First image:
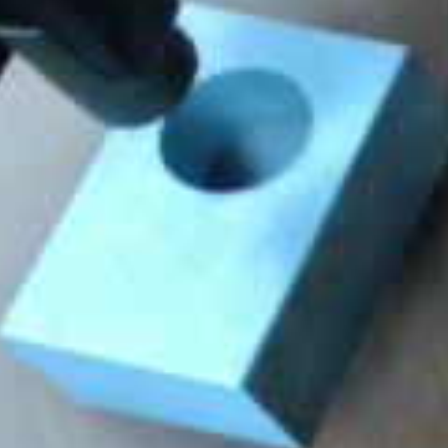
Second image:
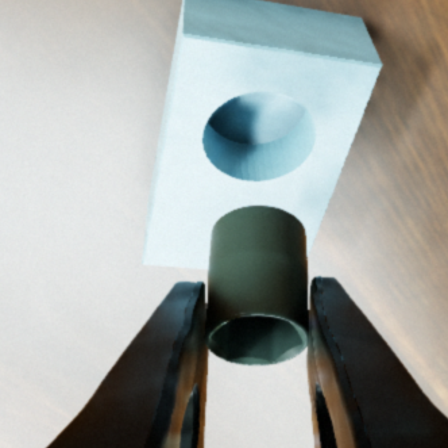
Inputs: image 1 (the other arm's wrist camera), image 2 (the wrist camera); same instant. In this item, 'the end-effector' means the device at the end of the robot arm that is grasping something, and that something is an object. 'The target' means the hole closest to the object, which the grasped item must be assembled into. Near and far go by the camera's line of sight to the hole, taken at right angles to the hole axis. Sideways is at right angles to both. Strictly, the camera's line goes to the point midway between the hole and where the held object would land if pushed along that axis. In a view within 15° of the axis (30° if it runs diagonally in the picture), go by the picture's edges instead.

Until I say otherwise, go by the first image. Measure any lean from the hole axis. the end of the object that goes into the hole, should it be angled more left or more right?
left

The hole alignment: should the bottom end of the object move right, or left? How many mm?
5 mm right

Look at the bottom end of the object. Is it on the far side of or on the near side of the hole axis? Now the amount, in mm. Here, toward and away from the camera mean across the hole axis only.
4 mm to the near side

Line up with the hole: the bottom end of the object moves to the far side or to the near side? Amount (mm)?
4 mm to the far side
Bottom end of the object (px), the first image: [141, 77]
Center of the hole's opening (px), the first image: [236, 129]
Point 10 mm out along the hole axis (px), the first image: [197, 80]
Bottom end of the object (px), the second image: [258, 233]
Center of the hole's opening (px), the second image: [259, 138]
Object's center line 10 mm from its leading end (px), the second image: [258, 286]
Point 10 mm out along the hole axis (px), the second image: [264, 174]
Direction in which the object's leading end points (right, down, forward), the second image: [-0.02, -0.64, 0.77]
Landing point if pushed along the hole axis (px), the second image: [251, 164]
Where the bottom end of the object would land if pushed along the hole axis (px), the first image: [215, 165]

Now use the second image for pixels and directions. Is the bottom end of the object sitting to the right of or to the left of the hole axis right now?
Left

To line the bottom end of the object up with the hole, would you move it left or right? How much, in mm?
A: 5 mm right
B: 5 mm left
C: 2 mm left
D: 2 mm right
D
